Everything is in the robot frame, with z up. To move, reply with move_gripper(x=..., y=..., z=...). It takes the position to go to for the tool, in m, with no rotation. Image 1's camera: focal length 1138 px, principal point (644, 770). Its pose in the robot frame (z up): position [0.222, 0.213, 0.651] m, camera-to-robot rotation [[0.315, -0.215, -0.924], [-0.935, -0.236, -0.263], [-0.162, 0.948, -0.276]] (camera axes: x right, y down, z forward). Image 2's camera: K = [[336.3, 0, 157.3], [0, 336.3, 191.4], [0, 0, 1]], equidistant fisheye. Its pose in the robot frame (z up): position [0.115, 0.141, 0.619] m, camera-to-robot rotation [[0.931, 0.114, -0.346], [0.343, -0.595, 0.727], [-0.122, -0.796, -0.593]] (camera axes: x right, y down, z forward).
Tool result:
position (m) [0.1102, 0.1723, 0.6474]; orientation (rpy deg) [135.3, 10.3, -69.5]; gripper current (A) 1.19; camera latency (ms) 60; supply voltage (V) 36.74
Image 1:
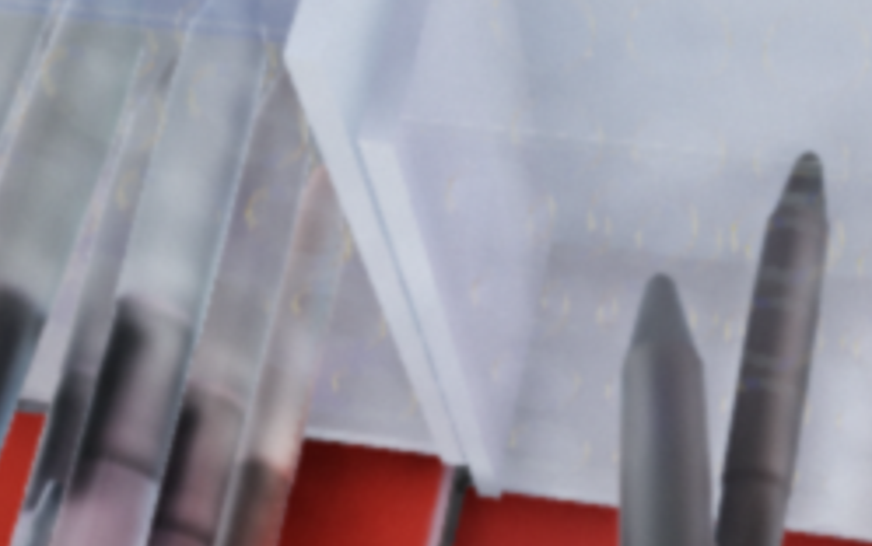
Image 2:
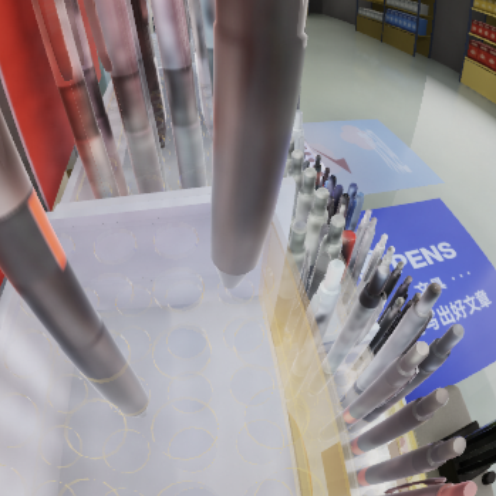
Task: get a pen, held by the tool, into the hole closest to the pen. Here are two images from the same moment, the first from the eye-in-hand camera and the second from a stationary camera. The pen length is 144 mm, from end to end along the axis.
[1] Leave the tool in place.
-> move_gripper(x=0.1102, y=0.1723, z=0.6474)
